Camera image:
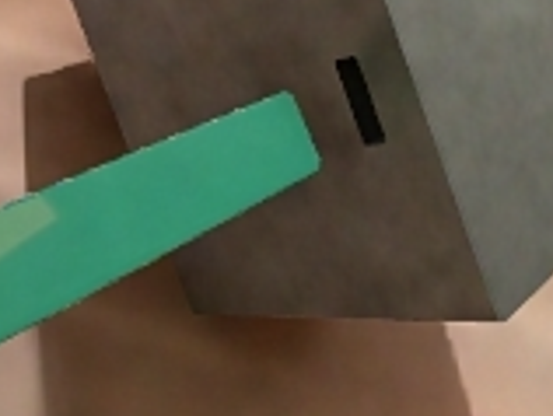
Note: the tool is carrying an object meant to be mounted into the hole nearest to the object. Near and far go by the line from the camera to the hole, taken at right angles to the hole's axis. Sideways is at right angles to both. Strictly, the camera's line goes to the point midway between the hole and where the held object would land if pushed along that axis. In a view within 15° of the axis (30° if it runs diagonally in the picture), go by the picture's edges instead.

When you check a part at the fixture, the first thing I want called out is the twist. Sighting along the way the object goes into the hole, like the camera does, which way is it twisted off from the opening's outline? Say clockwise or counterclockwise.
counterclockwise

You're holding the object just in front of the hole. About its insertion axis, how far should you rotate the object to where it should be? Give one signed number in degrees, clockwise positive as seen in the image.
+11°

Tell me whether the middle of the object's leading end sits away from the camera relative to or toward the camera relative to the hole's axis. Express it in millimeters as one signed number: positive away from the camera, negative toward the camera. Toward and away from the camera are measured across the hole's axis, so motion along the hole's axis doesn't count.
+2.5

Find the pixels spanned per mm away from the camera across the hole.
5.9

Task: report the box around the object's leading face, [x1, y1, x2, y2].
[274, 88, 328, 174]

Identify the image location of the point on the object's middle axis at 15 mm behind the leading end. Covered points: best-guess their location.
(185, 186)

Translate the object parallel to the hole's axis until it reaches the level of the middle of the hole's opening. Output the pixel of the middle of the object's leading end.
(347, 107)

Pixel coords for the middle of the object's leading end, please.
(301, 131)

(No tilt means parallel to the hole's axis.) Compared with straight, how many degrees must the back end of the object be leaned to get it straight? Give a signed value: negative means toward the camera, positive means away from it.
+12°

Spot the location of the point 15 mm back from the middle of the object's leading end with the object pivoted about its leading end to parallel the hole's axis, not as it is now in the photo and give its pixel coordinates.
(167, 199)

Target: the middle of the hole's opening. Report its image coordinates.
(360, 101)

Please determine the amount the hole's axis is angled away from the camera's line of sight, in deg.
53°

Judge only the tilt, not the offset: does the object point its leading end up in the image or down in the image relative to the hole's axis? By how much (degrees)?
down, 1°

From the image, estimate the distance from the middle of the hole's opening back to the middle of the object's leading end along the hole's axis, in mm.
6.4 mm
